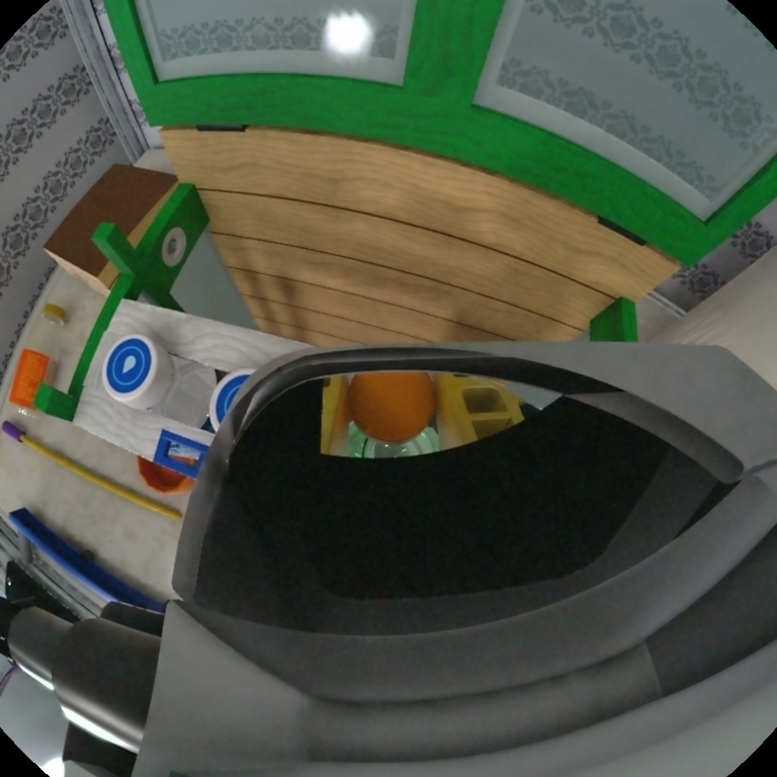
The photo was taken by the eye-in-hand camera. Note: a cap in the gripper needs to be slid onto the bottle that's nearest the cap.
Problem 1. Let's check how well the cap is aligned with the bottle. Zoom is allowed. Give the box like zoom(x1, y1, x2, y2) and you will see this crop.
zoom(250, 300, 490, 540)
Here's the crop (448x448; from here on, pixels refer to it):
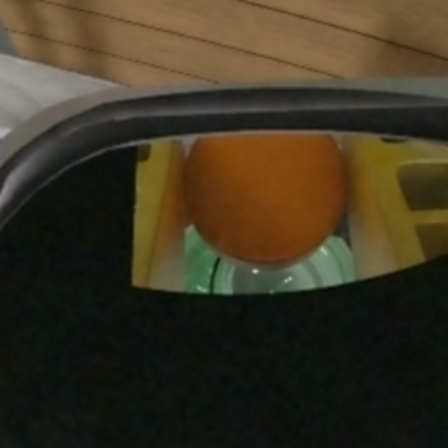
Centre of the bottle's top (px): [287, 284]
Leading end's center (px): [264, 193]
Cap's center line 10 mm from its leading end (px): [265, 183]
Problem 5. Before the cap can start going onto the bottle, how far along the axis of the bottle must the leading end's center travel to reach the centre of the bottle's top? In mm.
Can't tell exactly from nearly end-on: roughly 0 to 13 mm. A side view would settle it.
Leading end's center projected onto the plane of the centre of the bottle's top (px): [262, 197]
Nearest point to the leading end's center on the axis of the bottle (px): [290, 282]
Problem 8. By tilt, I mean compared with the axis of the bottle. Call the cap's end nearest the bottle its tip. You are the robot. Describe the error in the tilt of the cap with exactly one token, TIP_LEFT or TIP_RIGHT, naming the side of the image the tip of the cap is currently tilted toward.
TIP_RIGHT
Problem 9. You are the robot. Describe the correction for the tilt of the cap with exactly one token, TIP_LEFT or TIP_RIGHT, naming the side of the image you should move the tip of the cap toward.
TIP_LEFT
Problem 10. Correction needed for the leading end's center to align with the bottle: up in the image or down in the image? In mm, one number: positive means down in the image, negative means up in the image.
17.1
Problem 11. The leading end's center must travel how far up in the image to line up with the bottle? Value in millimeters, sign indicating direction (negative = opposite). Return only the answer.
-17.1
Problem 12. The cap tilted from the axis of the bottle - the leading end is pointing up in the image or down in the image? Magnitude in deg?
2° up
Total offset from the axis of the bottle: 17.8 mm
